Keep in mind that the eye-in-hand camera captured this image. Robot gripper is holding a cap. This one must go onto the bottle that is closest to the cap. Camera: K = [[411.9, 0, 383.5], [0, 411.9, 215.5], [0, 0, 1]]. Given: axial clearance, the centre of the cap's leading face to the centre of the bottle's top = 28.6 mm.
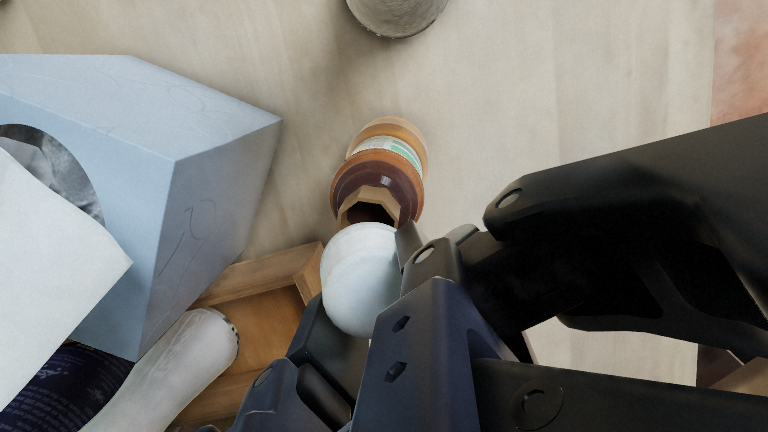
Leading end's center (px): [368, 266]
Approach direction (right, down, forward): [0.08, -0.35, 0.93]
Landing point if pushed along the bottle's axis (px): [377, 231]
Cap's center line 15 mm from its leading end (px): [372, 290]
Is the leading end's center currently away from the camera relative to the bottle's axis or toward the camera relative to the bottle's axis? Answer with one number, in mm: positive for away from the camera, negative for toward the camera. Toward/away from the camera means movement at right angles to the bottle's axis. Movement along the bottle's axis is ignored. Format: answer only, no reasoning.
0
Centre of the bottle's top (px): [366, 227]
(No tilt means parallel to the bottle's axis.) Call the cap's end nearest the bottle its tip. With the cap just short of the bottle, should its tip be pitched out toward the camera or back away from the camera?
Out toward the camera
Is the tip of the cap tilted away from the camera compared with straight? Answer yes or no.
yes
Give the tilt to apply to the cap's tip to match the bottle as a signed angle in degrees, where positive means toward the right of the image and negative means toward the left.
+11°
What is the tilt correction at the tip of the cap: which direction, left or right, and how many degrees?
Right, 11°
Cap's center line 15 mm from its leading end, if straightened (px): [362, 291]
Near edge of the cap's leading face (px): [381, 222]
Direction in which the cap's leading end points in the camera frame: [-0.11, -0.32, 0.94]
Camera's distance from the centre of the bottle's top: 15.6 cm
